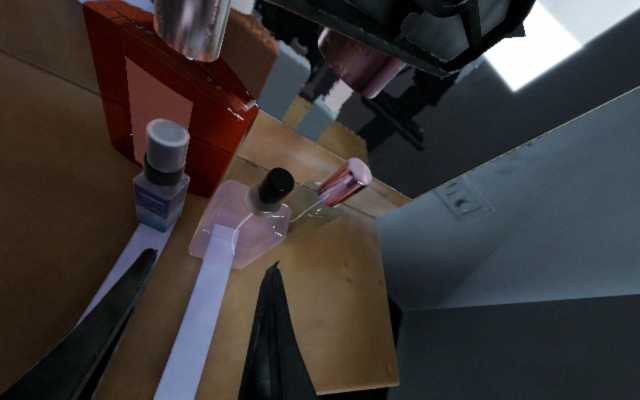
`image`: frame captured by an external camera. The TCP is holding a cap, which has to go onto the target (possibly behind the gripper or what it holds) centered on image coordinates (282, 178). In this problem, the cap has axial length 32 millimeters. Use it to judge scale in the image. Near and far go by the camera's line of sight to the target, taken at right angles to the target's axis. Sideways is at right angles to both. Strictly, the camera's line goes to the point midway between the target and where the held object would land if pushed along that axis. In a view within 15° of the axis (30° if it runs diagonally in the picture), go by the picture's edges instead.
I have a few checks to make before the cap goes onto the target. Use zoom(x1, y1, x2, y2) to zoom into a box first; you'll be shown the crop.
zoom(150, 0, 420, 270)
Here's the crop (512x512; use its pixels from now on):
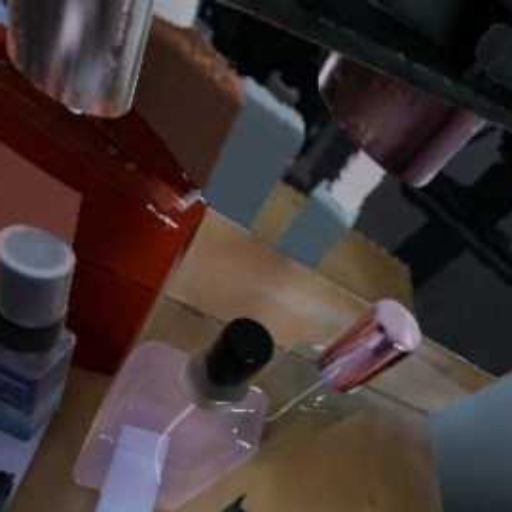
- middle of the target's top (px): (251, 339)
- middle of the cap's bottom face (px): (376, 130)
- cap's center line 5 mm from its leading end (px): (404, 93)
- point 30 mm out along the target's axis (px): (343, 235)
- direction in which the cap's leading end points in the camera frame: [-0.58, 0.44, 0.69]
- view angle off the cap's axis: 75 degrees
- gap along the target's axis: 41.7 mm
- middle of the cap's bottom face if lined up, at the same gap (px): (400, 171)
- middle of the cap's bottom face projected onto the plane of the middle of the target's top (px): (238, 309)
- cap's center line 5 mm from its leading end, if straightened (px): (404, 94)
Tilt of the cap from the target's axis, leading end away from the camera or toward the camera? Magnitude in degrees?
0 degrees
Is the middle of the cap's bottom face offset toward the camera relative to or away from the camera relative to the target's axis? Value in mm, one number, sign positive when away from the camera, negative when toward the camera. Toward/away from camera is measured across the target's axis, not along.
4.2
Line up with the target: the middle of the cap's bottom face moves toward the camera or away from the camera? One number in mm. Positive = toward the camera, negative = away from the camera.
4.2
